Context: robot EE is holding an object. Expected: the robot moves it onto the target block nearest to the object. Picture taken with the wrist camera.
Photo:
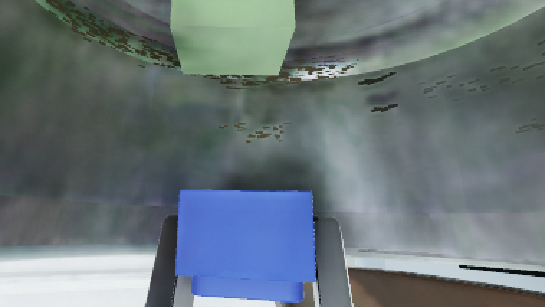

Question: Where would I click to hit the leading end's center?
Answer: (251, 192)
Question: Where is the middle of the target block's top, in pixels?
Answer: (231, 54)
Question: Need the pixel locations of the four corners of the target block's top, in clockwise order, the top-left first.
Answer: (169, 25), (296, 27), (278, 76), (182, 75)
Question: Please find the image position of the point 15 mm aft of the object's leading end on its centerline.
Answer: (251, 251)
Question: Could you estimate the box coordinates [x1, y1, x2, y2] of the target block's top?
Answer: [169, 25, 296, 76]
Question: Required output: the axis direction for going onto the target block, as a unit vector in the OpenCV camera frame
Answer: [0.01, -0.94, 0.33]
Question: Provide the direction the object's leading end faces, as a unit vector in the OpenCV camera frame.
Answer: [0.02, -0.96, 0.28]
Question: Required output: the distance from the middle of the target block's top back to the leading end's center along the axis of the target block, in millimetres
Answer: 38
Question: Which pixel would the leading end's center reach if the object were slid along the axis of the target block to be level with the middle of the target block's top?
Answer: (249, 65)
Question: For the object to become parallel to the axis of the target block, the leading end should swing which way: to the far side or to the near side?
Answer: far side
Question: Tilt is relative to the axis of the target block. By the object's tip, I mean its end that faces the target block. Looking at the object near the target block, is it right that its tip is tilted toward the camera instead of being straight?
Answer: Yes
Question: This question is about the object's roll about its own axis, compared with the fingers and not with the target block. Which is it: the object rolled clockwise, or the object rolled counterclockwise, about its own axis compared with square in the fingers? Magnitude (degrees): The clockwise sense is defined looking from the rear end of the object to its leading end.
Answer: 2° counterclockwise
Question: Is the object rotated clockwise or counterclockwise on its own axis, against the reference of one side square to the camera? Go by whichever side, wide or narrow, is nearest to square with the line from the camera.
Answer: counterclockwise
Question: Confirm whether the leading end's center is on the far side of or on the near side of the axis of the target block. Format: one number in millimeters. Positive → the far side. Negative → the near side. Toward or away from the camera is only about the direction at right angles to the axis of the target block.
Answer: 8
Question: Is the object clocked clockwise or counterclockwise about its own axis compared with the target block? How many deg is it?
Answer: 11° counterclockwise
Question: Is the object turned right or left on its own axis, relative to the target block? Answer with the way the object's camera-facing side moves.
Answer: left
